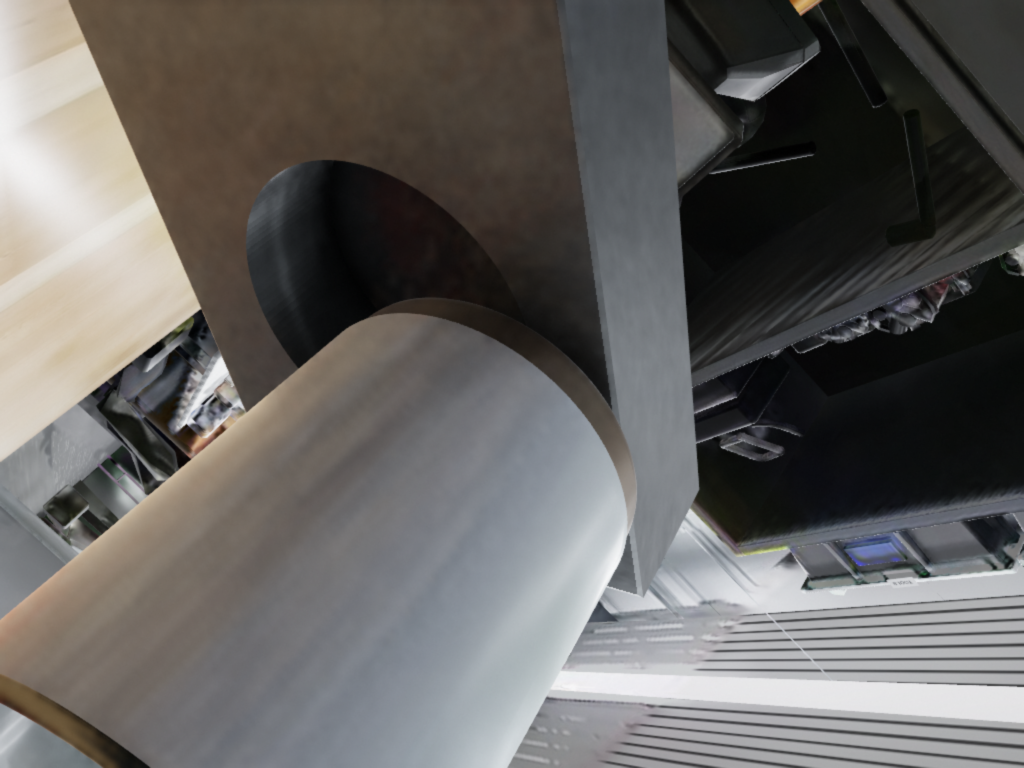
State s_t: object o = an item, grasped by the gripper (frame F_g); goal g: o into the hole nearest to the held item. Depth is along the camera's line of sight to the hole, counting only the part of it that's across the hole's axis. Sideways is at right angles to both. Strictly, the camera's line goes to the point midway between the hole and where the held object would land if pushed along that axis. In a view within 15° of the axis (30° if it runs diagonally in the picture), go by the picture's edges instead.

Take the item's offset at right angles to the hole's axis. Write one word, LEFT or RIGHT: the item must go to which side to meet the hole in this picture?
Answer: LEFT
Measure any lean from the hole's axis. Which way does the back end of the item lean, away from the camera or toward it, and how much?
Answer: Toward the camera, 2 degrees.
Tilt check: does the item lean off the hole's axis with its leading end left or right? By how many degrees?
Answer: right, 1°
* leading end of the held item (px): (487, 439)
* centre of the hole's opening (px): (383, 322)
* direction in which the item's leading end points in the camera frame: [0.47, -0.56, 0.69]
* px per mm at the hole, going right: 4.8
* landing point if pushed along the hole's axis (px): (503, 419)
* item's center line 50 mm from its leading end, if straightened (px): (341, 623)
